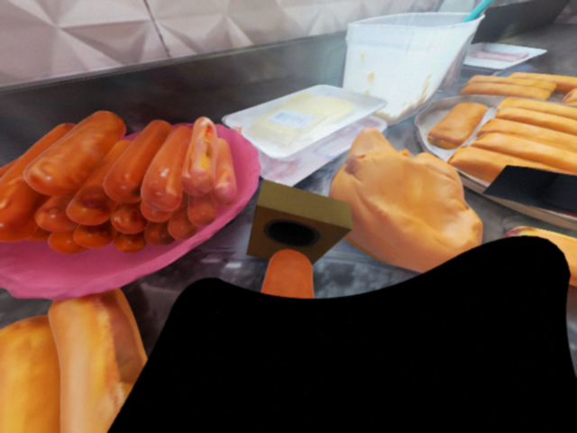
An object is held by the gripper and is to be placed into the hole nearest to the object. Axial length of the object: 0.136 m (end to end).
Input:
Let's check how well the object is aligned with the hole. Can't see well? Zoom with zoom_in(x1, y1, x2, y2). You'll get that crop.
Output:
zoom_in(250, 200, 370, 320)
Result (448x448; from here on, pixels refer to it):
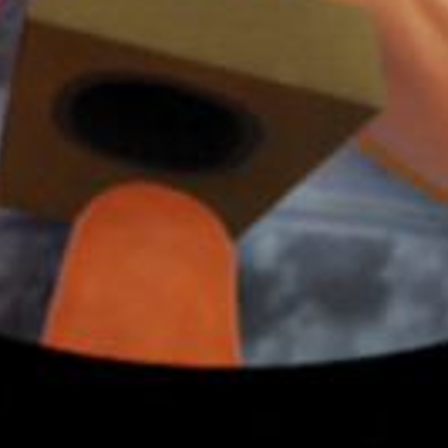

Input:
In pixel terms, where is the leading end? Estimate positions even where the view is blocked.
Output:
x=153, y=192

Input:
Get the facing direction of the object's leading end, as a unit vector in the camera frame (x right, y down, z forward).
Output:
[0.09, -0.78, 0.62]

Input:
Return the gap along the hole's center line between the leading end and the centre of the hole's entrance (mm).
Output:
7.6 mm

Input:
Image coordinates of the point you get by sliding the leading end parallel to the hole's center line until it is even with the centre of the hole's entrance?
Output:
x=157, y=150

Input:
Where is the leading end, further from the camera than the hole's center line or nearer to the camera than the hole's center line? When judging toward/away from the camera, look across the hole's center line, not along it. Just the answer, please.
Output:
Further

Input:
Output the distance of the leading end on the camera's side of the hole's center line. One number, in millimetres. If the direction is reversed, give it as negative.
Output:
-7.0

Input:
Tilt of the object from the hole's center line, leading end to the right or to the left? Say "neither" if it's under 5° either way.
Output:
neither
